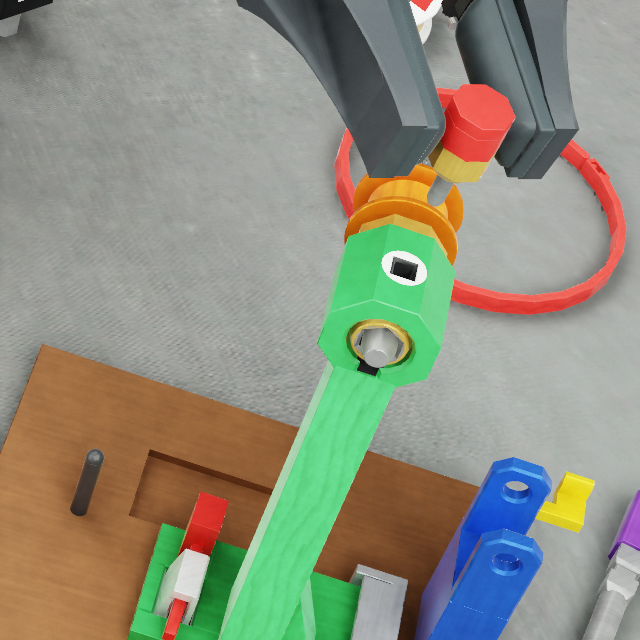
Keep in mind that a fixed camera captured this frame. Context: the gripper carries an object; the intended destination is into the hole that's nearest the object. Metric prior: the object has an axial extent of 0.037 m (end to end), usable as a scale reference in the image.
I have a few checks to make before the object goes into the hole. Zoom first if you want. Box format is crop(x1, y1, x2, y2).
crop(300, 90, 550, 340)
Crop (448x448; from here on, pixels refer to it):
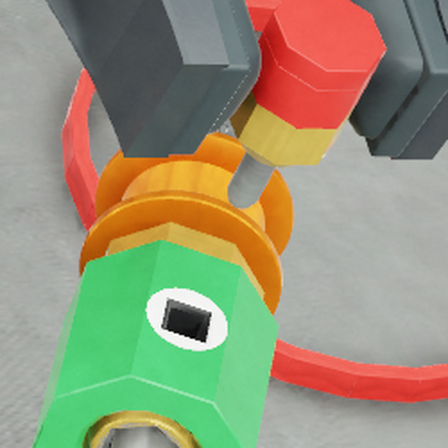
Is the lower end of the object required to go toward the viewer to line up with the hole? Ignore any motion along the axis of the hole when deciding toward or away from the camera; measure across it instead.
Yes
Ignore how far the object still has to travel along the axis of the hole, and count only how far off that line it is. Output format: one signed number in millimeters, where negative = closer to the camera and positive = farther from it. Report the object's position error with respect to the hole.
0.8
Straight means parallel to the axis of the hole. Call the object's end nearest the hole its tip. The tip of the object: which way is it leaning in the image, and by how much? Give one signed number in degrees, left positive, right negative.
3°
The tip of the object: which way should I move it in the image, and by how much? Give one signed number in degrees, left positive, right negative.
-3°
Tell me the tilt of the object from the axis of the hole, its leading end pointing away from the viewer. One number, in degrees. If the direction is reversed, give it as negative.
+2
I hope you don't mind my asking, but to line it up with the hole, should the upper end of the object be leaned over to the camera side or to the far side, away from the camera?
Far side
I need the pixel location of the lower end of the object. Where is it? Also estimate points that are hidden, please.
(238, 201)
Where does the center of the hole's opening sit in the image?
(186, 319)
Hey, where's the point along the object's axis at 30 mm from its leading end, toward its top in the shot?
(312, 63)
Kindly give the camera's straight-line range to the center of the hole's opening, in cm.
57.4 cm
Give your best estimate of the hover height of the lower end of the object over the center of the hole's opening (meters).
0.0249 m
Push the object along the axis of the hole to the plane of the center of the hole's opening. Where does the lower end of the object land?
(187, 315)
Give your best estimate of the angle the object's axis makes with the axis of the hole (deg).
4°
